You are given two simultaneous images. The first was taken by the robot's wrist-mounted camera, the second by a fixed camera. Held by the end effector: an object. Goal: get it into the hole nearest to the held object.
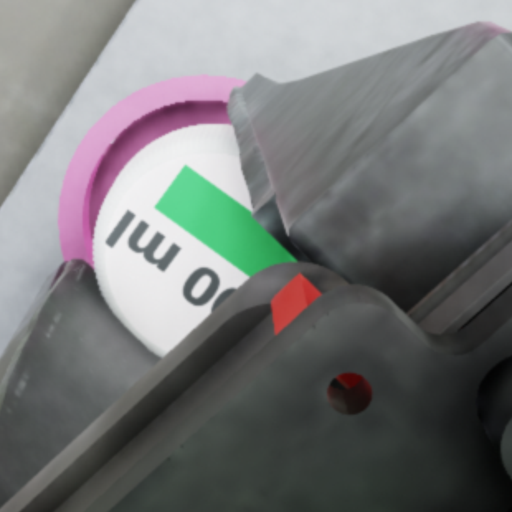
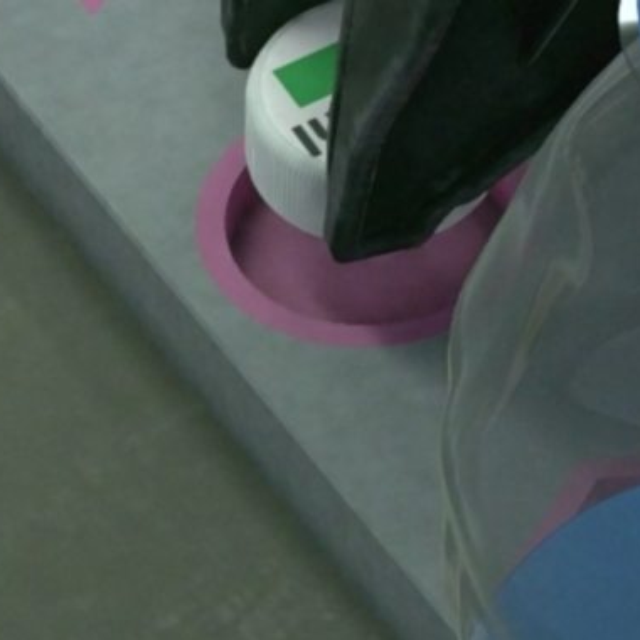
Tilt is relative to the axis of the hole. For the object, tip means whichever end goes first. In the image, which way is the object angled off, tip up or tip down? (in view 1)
Tip up
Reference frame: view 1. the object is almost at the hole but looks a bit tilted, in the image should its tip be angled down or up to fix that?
its tip should be angled down.
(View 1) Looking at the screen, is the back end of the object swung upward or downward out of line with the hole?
downward
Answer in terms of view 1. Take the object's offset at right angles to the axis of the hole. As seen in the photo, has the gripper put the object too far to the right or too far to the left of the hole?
It has put it too far to the right.
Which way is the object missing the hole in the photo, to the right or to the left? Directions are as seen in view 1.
It's missing it to the right.
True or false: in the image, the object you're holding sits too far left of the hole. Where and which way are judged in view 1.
False
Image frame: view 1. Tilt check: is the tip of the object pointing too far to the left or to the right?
right
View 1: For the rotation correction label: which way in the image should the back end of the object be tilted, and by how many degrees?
Right, 2°
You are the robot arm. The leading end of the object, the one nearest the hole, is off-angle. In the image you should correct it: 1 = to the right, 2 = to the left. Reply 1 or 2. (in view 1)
2
